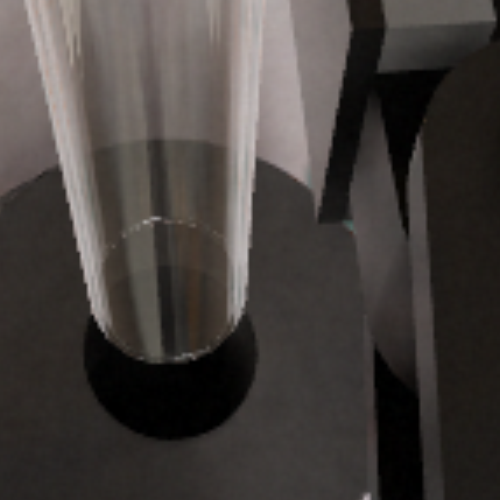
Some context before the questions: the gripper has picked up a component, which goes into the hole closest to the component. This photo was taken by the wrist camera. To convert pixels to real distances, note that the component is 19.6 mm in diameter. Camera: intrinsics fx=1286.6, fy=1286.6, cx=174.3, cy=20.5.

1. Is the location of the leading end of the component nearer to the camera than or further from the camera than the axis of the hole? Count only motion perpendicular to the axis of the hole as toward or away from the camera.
Further
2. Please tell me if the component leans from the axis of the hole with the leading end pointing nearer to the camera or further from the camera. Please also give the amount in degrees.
Nearer, 3.1 deg
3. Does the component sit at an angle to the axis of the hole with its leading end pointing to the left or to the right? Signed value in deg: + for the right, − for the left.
+5.9
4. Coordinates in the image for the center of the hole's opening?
(170, 349)
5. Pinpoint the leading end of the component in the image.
(167, 288)
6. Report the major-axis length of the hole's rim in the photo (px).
176 px
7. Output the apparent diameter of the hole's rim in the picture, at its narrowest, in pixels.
172 px
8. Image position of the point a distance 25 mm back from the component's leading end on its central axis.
(161, 204)
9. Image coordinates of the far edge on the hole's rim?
(188, 267)
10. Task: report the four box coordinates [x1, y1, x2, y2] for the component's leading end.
[89, 216, 245, 365]
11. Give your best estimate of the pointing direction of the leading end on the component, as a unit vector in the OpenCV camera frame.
[0.02, 0.54, 0.84]
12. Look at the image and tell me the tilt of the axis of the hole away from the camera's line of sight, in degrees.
14.8 deg
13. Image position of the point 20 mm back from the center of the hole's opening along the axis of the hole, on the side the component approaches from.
(182, 303)
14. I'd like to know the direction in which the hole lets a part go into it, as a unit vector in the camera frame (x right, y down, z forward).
[-0.07, 0.48, 0.88]
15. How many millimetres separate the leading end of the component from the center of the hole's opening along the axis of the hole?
Unclear from nearly end-on: about 0 to 4 mm. A look from the side would settle it.
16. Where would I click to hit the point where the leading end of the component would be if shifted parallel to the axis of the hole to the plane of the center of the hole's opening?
(167, 292)
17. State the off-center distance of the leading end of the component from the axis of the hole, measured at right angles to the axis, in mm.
7.3 mm
